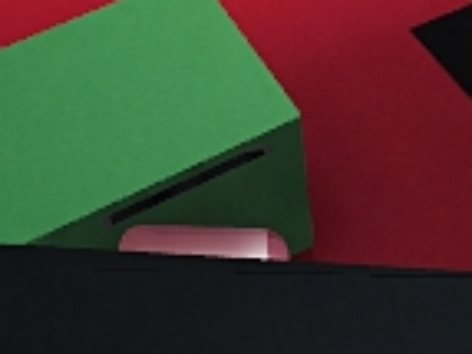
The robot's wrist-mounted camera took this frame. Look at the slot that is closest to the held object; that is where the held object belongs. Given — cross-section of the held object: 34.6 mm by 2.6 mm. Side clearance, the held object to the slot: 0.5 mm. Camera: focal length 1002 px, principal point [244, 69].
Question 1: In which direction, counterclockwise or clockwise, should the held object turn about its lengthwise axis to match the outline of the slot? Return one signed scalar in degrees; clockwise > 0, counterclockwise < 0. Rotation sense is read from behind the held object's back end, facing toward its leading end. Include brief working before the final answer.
Across its leading end, its midline runs from [129, 228] to [280, 233]
Matched to the slot, that would run from [130, 237] to [280, 224]
So it's rolled about 11° clockwise
So: -11
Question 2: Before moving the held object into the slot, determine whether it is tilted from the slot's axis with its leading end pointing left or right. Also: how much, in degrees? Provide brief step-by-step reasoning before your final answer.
Leading end at [205, 230]
10 mm back along its center line: [204, 270]
If it were straight, that would be at [225, 266]
The difference has a component of 20.5 px left
At about 4.99 px/mm, that's 20.5 / 4.99 = 4.1 mm
Its back end leans asin(4.1 / 10) = 24° that way, so its leading end points right
So: Right, 24°
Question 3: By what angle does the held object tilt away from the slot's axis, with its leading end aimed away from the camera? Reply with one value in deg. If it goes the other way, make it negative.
8
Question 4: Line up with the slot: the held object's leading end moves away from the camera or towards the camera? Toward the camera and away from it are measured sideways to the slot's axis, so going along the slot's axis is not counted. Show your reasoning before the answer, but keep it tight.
Leading end at [205, 230], slot at [189, 183]
Gap along the axis ≈ 7.6 mm
Pushed straight in, it lands at [190, 204]
Its miss has a component of 18.5 px away from the camera
Scale that way ≈ 2.78 px/mm
Offset = 18.5 / 2.78 = 6.7 mm
So: Towards
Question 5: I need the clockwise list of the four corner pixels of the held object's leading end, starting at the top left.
[127, 224], [279, 229], [278, 236], [127, 232]
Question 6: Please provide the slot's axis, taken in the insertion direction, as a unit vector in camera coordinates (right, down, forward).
[-0.44, -0.62, 0.64]
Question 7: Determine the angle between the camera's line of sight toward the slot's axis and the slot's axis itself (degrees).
54°
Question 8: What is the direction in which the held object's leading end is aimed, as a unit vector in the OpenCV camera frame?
[-0.01, -0.69, 0.73]
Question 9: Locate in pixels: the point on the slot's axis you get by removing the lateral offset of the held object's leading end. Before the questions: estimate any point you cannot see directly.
[204, 209]
